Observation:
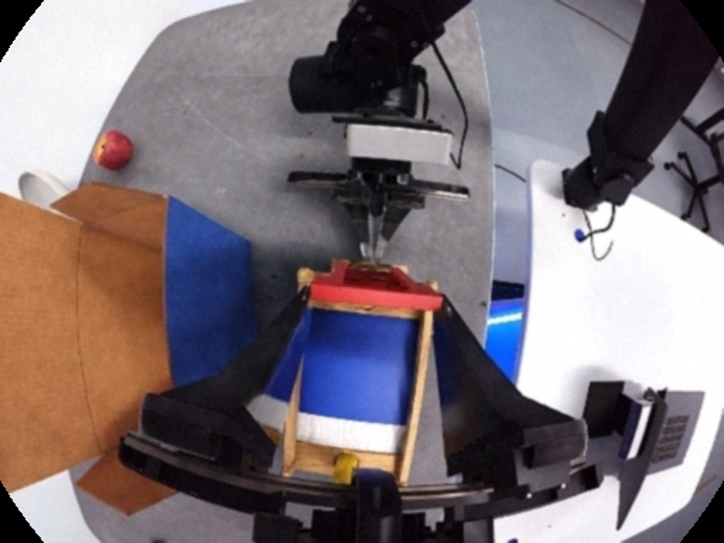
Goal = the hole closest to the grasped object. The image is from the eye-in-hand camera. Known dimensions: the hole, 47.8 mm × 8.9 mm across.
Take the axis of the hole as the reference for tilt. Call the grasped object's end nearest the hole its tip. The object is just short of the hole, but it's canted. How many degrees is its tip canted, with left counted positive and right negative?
+4°
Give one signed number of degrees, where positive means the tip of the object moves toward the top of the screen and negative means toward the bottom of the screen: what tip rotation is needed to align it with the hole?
-16
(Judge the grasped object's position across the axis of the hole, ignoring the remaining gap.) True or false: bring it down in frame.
True
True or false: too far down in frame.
False
